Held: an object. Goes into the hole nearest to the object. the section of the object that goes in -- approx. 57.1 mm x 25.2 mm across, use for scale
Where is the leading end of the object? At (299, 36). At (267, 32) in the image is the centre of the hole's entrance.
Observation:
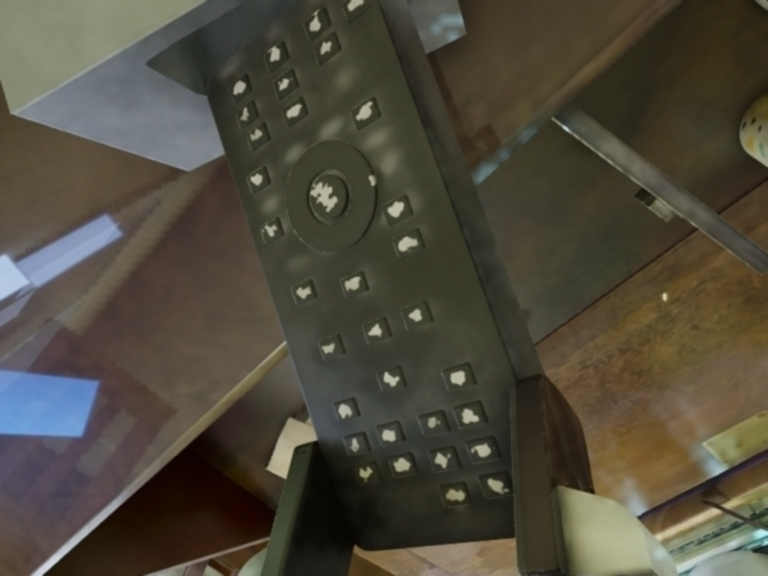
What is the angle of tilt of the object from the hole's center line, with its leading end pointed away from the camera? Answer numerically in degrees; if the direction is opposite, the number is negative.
1
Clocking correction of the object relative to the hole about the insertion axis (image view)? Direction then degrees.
CW 15 deg
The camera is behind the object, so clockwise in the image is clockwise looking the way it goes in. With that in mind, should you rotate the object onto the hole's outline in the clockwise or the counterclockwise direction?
Rotate it in the clockwise direction.
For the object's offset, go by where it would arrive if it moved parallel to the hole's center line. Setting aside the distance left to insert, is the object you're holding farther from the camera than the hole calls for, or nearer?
Farther
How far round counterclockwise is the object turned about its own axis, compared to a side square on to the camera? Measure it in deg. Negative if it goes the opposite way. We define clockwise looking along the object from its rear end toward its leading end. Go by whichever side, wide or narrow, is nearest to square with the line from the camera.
30
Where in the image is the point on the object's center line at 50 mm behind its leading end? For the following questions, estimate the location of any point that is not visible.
(358, 207)
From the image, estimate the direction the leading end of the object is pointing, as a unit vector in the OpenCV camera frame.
[-0.33, -0.94, 0.10]
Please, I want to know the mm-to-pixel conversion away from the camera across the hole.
2.3
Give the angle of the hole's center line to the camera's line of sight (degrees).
57°
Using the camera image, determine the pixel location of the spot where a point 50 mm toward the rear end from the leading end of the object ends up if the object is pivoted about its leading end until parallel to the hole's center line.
(359, 207)
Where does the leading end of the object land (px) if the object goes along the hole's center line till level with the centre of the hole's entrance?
(297, 28)
